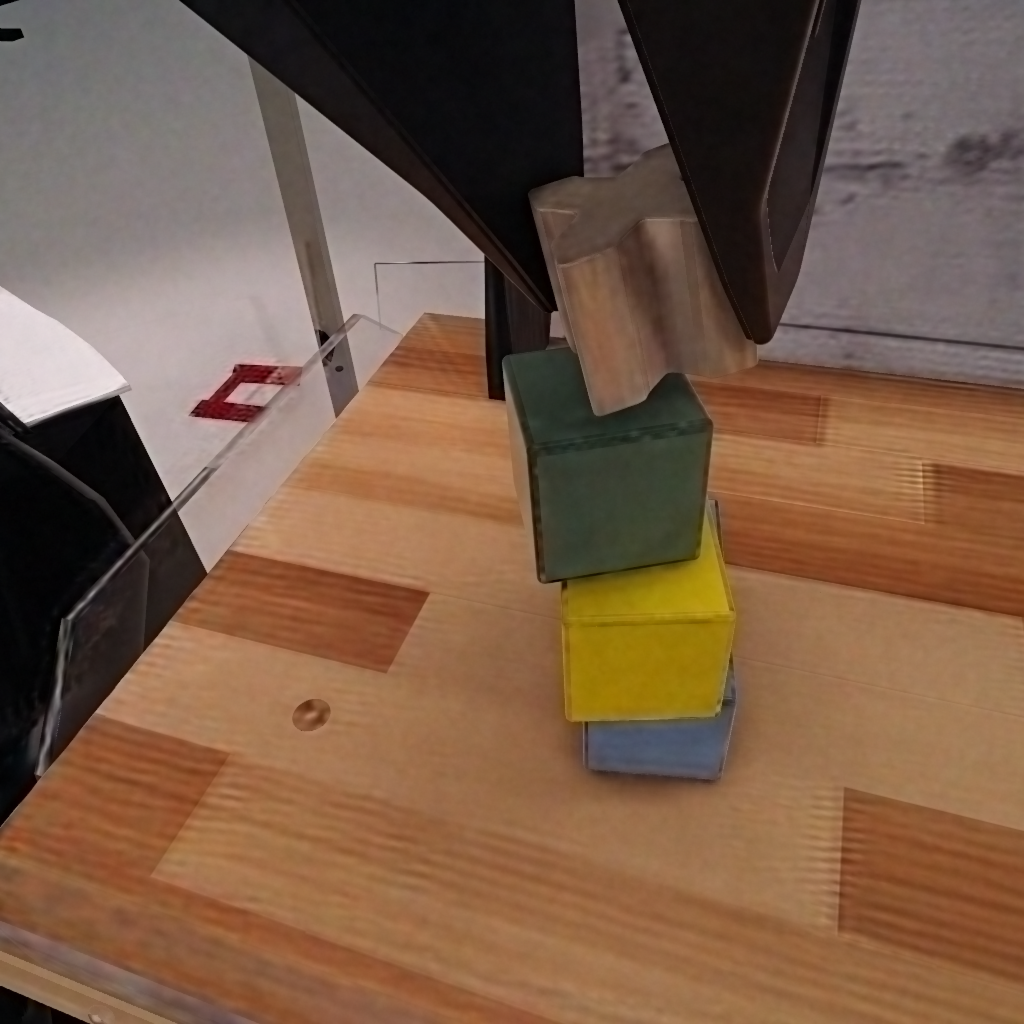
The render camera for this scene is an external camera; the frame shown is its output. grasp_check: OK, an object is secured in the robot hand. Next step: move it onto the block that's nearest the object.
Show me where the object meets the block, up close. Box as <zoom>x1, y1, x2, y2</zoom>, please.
<zoom>380, 70, 990, 680</zoom>
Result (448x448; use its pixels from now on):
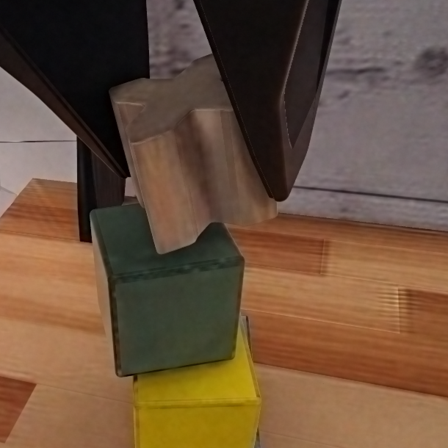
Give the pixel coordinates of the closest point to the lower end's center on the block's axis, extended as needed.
x=162, y=199
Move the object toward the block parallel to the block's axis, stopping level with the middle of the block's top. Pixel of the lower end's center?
x=200, y=237
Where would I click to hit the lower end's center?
x=202, y=204
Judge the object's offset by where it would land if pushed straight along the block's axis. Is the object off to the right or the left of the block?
It's off to the right.
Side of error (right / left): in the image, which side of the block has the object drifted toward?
Right
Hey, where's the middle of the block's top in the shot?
x=162, y=231
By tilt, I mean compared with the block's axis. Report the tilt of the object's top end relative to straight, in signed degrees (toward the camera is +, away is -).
+5°
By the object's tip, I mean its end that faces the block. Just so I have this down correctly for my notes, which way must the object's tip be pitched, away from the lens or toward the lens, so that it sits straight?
Toward
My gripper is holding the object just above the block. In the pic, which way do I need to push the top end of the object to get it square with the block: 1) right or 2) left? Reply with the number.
1
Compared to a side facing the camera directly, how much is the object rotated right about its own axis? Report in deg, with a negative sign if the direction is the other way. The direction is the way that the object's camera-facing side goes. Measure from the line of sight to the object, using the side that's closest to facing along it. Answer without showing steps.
11
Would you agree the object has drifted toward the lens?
Yes
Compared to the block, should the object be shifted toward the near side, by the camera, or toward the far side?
Toward the far side, 2.1 mm.
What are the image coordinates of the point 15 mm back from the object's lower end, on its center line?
x=191, y=141
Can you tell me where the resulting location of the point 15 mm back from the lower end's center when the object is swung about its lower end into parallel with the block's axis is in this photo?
x=206, y=136
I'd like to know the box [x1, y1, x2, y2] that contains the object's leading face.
[133, 158, 282, 256]
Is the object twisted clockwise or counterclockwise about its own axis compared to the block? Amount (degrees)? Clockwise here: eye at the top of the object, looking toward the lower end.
1 degree counterclockwise
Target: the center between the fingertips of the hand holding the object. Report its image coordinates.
x=203, y=163
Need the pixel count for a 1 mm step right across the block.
4.5
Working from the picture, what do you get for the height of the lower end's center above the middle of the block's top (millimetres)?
8.1
